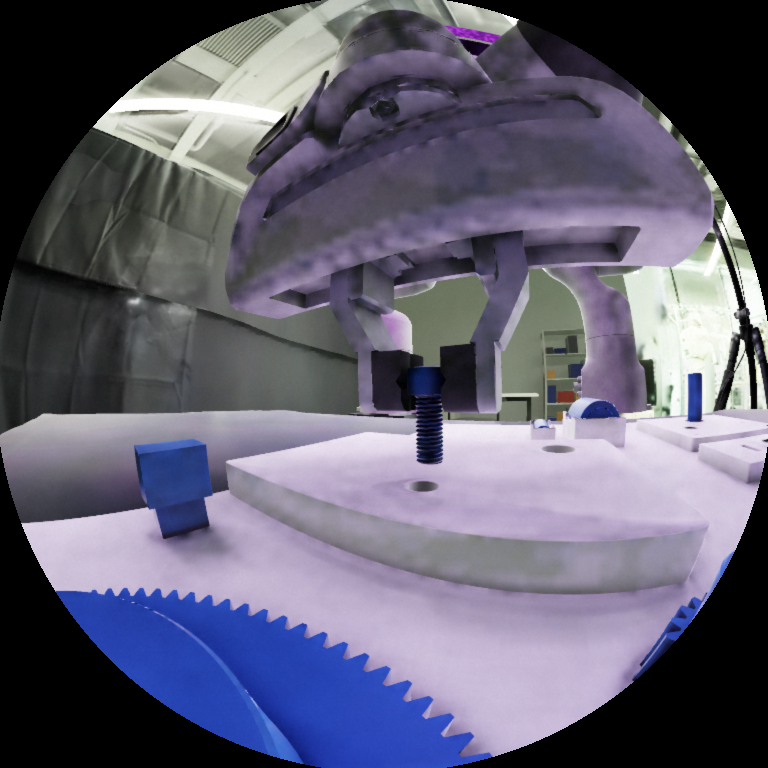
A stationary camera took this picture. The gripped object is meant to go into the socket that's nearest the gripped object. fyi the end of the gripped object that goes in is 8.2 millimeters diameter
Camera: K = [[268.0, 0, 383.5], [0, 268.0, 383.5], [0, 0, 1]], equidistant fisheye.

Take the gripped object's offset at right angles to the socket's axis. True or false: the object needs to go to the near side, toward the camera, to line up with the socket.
True
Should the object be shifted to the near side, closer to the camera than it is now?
Yes
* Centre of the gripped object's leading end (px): (429, 461)
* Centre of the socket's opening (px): (423, 485)
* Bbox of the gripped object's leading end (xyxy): [416, 457, 443, 465]
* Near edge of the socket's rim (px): (422, 491)
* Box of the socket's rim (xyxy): [407, 480, 438, 491]
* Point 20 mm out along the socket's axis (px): (423, 418)
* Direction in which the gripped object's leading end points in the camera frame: [0.01, 1.00, -0.01]
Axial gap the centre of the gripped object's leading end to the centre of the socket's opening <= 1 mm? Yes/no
No
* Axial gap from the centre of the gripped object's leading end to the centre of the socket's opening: 7 mm
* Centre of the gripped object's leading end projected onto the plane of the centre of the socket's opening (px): (429, 481)
